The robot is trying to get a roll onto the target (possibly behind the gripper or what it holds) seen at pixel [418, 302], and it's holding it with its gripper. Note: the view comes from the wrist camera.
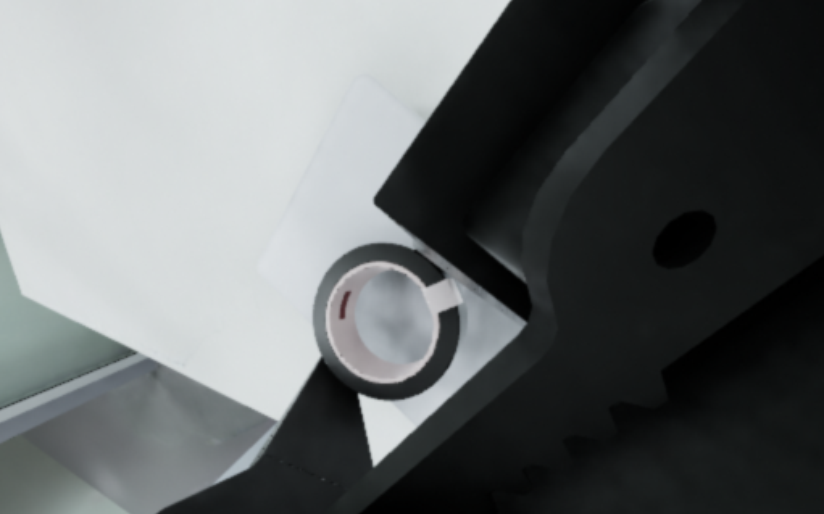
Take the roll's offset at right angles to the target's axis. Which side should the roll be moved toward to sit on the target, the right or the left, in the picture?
right
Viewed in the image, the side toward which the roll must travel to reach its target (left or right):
Right
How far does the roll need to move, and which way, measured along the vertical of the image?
2.4 mm toward the top
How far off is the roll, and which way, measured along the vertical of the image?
2.4 mm toward the bottom
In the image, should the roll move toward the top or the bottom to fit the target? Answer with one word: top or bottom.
top
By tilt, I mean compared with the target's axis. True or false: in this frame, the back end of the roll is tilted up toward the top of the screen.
True
